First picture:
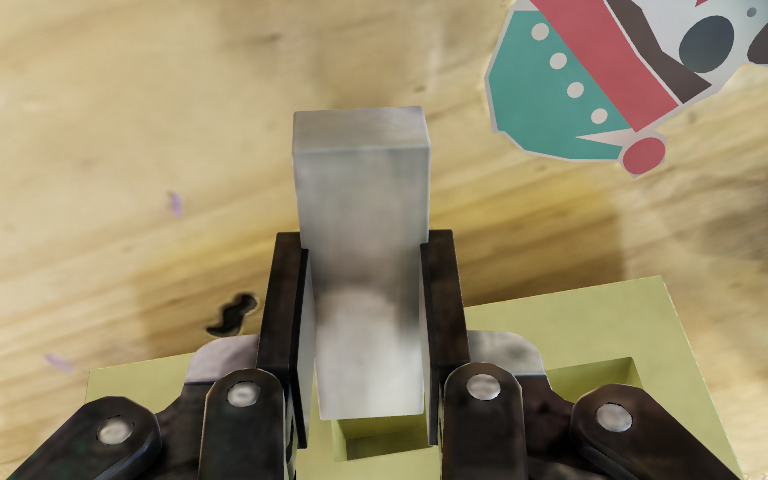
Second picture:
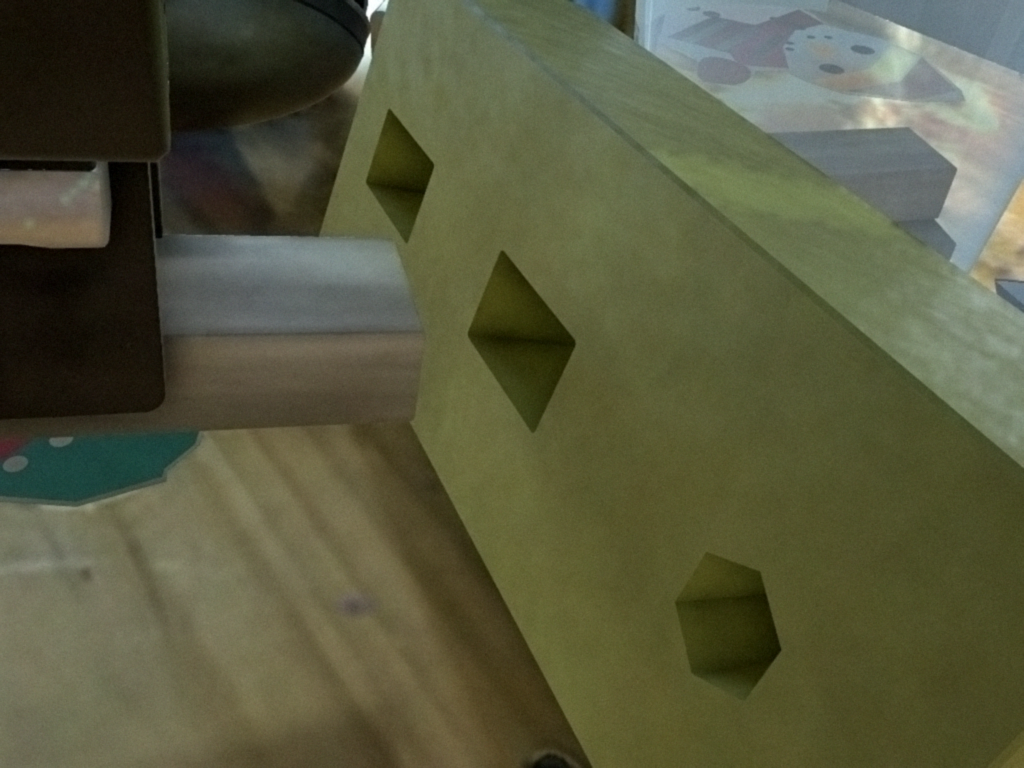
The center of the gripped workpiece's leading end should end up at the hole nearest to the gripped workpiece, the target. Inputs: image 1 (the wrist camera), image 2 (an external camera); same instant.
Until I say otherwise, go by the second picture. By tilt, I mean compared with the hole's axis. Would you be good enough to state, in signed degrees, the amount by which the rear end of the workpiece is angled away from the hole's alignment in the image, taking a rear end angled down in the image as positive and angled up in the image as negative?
+6°
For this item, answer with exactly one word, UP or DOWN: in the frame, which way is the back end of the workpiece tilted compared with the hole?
DOWN
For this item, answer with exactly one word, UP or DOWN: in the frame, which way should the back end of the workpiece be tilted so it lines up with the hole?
UP
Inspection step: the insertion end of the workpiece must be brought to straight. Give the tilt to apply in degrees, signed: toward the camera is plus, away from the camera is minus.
-13°
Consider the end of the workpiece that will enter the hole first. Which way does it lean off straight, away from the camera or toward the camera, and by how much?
Toward the camera, 13°
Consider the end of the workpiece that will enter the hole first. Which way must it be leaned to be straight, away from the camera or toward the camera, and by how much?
Away from the camera, 13°
